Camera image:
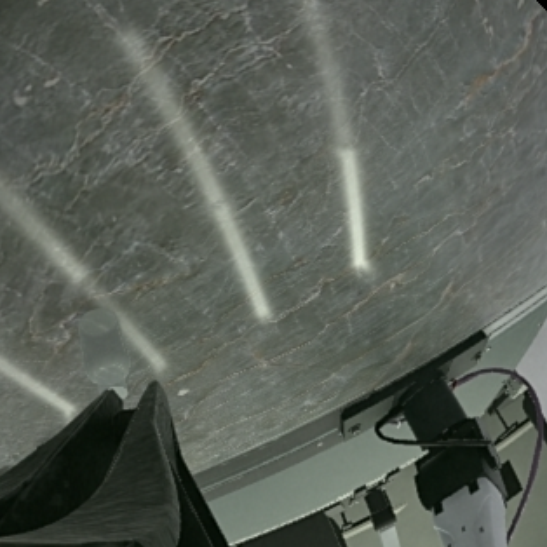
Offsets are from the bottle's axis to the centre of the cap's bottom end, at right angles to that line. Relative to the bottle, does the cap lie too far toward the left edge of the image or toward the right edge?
It lies too far toward the right edge.

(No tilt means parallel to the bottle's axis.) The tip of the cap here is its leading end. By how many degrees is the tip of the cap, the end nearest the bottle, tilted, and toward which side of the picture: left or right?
10° to the right

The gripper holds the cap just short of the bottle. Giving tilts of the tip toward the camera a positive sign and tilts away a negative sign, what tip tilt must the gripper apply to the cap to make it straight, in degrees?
-7°

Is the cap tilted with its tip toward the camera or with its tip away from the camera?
It's tilted 7° with its tip toward the camera.

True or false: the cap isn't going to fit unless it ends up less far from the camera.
False

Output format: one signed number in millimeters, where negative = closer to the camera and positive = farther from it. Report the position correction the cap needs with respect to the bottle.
6.7

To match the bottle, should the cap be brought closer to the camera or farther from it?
Farther
